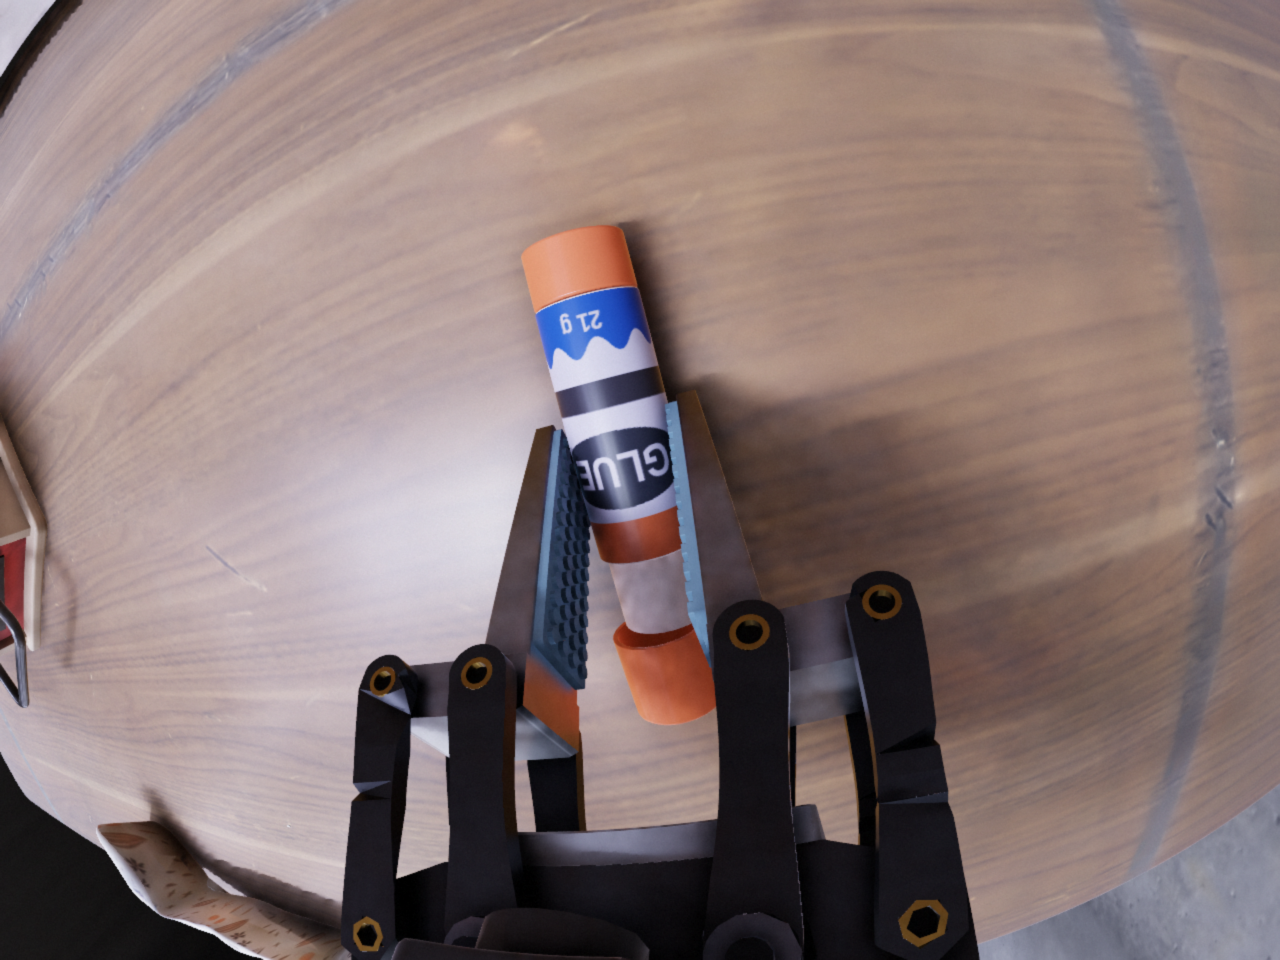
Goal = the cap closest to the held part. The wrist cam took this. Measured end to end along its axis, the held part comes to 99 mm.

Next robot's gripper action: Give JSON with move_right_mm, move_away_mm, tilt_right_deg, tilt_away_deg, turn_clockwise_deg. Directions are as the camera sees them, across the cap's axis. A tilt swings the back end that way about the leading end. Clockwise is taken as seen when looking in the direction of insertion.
{"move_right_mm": -2.9, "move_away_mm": -1.0, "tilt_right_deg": -1, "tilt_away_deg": 1, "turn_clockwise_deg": 0}
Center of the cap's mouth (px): [659, 625]
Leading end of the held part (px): [667, 613]
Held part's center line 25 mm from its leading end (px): [644, 526]
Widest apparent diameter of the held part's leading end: 85 px
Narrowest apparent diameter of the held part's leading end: 34 px
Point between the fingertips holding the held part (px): [626, 452]
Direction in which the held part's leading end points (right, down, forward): [0.25, 0.95, 0.17]
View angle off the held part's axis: 66°
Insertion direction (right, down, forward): [0.27, 0.95, 0.16]
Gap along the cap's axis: 2 mm
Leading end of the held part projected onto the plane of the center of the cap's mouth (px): [669, 620]
